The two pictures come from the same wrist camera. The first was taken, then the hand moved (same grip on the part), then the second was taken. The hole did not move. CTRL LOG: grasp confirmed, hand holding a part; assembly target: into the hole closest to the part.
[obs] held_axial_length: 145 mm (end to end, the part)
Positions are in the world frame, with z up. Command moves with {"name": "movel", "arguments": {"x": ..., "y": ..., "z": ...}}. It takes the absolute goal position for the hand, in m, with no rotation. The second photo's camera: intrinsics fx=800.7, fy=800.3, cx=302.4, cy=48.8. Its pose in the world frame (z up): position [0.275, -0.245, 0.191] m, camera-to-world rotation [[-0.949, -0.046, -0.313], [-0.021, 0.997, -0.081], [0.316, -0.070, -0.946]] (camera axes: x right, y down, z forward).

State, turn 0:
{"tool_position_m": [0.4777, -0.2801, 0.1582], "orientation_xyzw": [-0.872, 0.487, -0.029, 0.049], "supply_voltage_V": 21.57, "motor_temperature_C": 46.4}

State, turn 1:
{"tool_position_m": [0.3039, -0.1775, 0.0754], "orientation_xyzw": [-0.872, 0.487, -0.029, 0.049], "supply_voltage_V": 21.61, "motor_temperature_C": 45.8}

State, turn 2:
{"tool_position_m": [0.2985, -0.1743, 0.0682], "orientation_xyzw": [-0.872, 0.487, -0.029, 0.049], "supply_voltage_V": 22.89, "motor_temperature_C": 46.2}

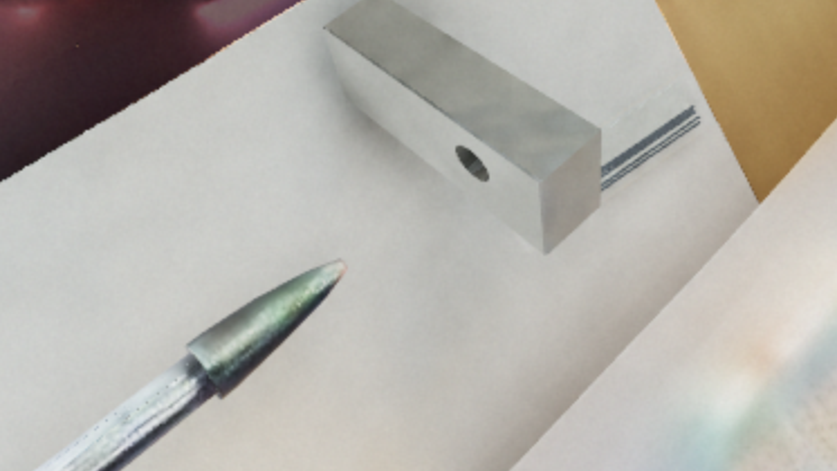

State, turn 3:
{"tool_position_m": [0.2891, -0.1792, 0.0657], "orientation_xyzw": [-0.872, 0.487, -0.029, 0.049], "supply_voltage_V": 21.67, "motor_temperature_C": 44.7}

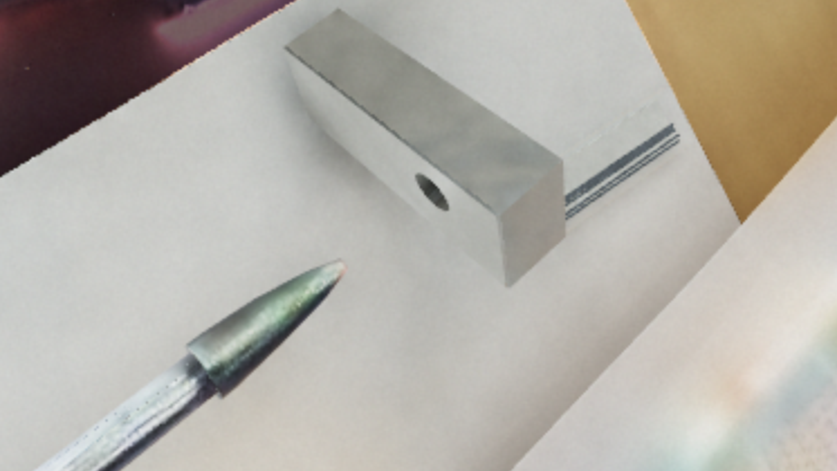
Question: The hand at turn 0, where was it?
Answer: [0.4777, -0.2801, 0.1582]

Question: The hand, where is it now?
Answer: [0.2891, -0.1792, 0.0657]

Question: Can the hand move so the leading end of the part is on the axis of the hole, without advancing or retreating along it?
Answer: {"name": "movel", "arguments": {"x": 0.2897, "y": -0.1801, "z": 0.0693}}
